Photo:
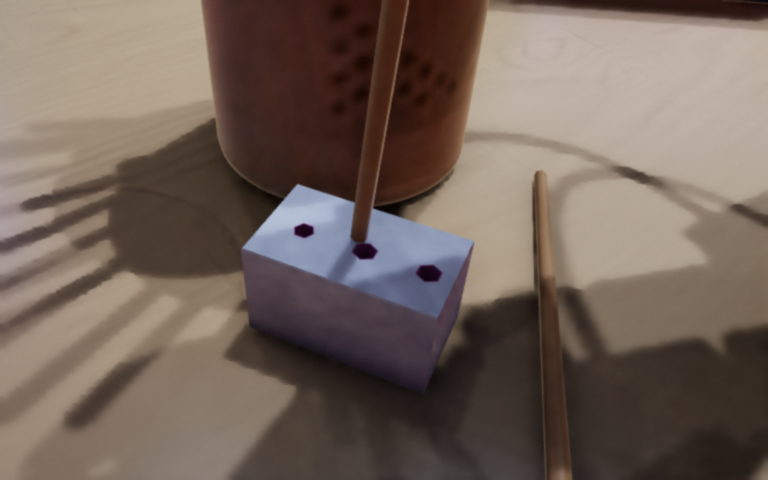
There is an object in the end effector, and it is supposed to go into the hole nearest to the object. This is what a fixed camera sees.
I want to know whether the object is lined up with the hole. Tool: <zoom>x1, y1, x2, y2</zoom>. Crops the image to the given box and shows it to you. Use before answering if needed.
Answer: <zoom>300, 150, 430, 280</zoom>
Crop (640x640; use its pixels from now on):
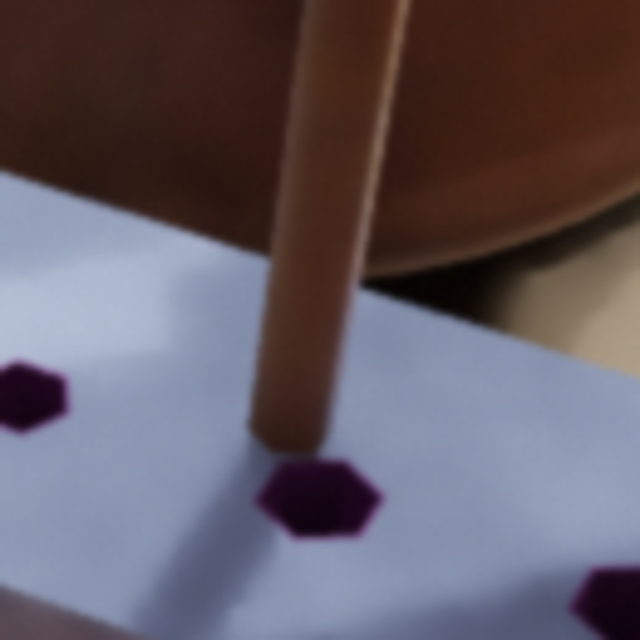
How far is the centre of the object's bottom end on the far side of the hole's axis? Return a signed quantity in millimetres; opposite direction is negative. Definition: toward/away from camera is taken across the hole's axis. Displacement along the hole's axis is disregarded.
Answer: 4.5
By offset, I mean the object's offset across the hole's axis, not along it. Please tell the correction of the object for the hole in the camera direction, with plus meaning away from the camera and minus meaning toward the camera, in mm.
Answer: -4.5 mm
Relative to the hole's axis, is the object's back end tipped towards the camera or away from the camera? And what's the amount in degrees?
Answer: away, 3°
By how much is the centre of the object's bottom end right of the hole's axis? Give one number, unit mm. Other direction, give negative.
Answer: -1.9
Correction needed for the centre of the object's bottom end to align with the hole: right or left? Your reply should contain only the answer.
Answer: right
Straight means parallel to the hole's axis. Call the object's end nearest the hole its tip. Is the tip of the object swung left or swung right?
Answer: It's swung left.
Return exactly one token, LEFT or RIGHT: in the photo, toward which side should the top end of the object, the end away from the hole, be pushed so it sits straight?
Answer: LEFT
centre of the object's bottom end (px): [290, 430]
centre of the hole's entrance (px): [320, 499]
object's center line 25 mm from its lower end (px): [348, 51]
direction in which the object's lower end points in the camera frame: [-0.14, 0.76, 0.64]
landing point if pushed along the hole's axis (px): [289, 440]
